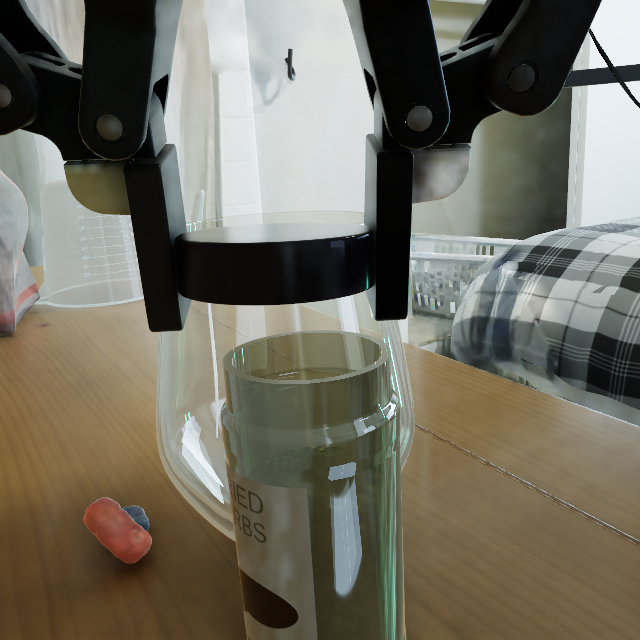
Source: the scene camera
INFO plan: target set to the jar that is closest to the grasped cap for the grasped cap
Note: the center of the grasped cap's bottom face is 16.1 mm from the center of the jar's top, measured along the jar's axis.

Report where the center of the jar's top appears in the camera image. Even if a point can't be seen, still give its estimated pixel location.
[306, 353]

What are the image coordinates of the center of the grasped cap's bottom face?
[278, 284]

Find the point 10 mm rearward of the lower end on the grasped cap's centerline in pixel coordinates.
[275, 240]

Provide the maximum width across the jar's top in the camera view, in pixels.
167

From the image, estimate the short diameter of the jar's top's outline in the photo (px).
52

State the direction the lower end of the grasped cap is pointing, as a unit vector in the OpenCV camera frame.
[0.03, 0.97, 0.24]

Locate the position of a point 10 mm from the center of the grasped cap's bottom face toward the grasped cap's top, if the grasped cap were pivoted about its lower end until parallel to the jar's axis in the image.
[274, 240]

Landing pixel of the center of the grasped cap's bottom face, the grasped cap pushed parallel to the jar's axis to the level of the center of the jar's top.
[283, 352]

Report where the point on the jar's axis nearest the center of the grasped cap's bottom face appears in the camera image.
[302, 285]

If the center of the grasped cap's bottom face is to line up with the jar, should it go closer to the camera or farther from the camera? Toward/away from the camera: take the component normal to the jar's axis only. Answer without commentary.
closer

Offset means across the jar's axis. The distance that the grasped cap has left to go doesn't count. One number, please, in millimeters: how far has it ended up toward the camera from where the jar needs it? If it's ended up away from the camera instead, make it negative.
-2 mm

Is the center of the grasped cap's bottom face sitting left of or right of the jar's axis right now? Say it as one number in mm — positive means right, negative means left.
-5

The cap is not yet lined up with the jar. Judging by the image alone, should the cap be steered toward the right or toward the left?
Toward the right

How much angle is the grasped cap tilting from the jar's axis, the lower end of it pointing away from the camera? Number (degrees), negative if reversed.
-1

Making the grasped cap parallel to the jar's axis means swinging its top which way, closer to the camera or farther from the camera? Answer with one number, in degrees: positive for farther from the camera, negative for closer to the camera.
-1
